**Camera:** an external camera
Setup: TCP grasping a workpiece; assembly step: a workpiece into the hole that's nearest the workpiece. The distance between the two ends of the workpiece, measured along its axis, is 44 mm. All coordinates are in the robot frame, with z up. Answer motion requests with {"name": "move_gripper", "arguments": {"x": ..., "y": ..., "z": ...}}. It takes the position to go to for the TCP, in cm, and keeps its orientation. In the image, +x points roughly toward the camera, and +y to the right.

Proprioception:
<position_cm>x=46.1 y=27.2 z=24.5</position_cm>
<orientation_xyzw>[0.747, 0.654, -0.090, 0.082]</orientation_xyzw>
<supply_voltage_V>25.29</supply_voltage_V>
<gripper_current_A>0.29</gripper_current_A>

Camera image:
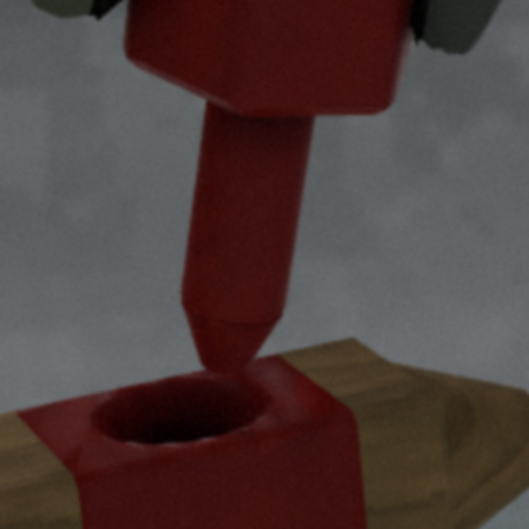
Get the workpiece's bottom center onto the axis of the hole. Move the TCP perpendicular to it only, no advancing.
{"name": "move_gripper", "arguments": {"x": 45.5, "y": 26.8, "z": 24.5}}

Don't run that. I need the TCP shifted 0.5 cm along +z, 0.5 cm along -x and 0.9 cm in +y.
{"name": "move_gripper", "arguments": {"x": 45.6, "y": 28.1, "z": 25.0}}
